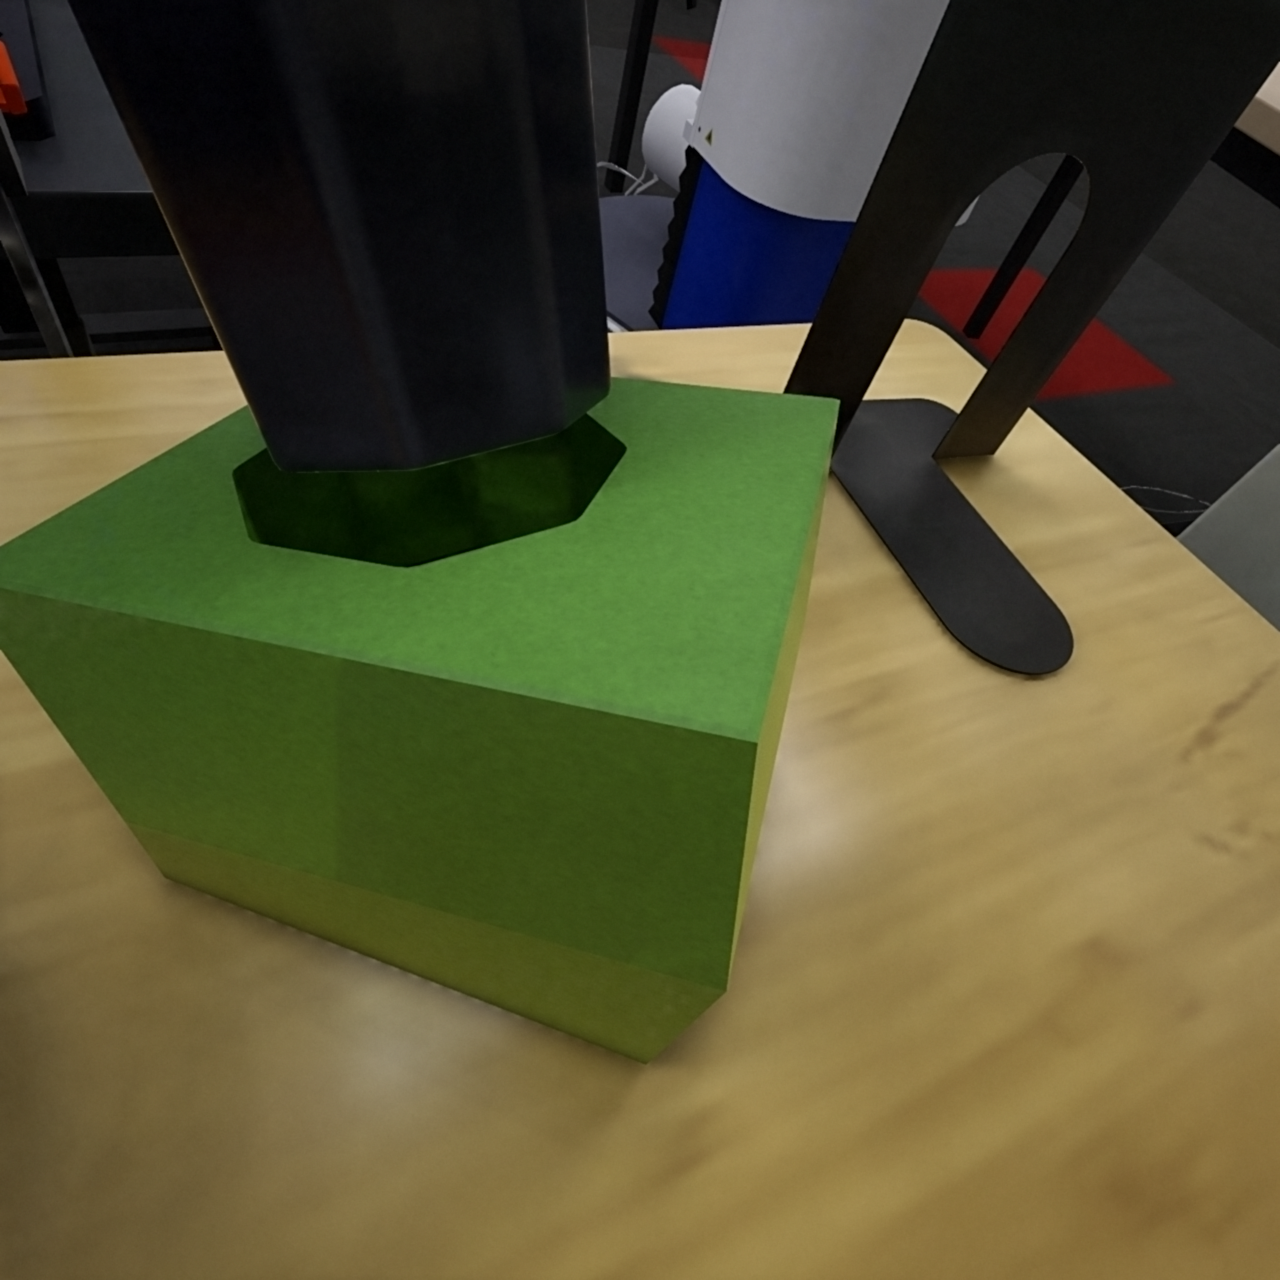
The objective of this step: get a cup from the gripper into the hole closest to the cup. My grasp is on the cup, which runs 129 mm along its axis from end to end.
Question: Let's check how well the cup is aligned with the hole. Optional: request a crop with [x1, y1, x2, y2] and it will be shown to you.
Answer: [70, 0, 840, 770]
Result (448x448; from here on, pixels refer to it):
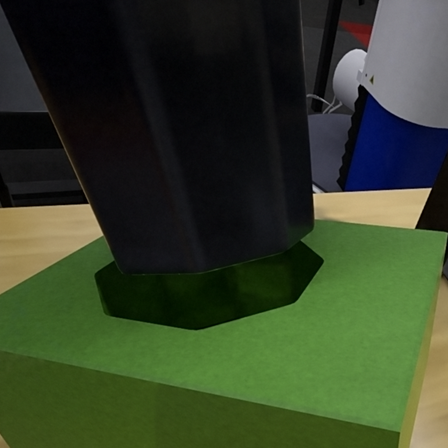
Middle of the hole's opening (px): x=211, y=267
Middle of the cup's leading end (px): x=216, y=244
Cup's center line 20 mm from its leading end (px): x=196, y=166
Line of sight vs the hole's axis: 65.1°
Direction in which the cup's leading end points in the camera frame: [0.12, 0.85, 0.51]
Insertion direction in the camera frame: [0.01, 0.77, 0.64]
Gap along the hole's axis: 5.2 mm
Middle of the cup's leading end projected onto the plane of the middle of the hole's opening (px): x=219, y=262
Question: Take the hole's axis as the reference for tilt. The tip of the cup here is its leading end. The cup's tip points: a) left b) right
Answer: b
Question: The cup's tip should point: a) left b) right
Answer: a
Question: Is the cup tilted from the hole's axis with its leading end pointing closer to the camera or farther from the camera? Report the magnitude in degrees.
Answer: 10.1° closer
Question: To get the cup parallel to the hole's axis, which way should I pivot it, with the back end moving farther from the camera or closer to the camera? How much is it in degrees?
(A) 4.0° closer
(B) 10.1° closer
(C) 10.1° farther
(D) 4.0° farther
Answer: B
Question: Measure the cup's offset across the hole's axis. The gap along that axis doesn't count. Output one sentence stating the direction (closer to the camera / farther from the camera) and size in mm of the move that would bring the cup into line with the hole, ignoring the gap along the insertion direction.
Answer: Move it 2.5 mm closer to the camera.
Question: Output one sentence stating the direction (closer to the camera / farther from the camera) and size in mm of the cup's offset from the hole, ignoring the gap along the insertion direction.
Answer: The cup is 2.5 mm farther from the camera.
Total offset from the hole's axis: 3.6 mm
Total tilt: 10.6°
